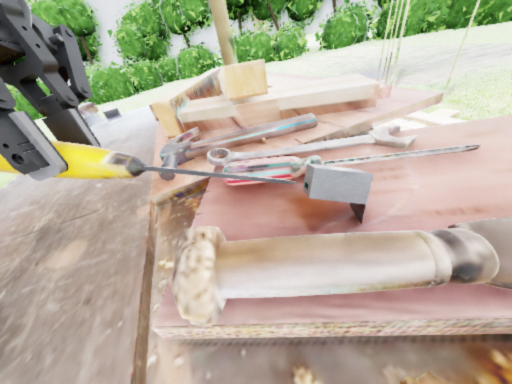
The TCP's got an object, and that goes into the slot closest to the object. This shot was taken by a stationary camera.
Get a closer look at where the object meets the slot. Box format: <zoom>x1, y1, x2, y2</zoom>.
<zoom>250, 140, 350, 240</zoom>
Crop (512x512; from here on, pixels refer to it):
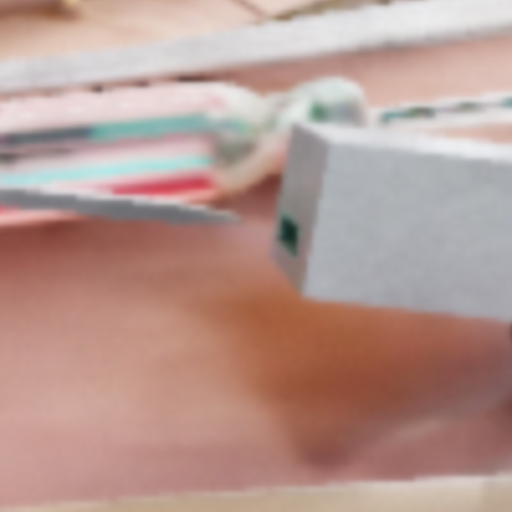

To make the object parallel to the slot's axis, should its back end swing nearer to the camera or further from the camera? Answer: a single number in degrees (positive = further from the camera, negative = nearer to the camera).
0
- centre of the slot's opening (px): [288, 234]
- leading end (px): [236, 217]
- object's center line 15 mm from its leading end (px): [128, 207]
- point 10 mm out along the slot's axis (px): [217, 226]
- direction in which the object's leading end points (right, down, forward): [1.00, 0.10, 0.00]
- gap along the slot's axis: 7.6 mm
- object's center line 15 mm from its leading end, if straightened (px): [129, 205]
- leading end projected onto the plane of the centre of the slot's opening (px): [290, 223]
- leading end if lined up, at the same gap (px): [234, 228]
